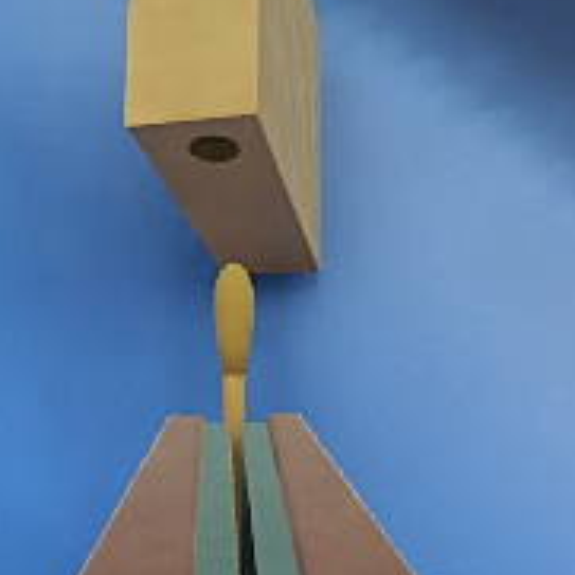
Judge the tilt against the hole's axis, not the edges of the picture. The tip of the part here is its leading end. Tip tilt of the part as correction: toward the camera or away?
As correction, the tip should be tilted 11.3° away from the camera.

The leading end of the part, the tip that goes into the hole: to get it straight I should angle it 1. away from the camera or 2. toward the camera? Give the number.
1

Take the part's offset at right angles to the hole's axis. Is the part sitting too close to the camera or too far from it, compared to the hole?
Too far

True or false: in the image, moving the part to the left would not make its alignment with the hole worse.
True
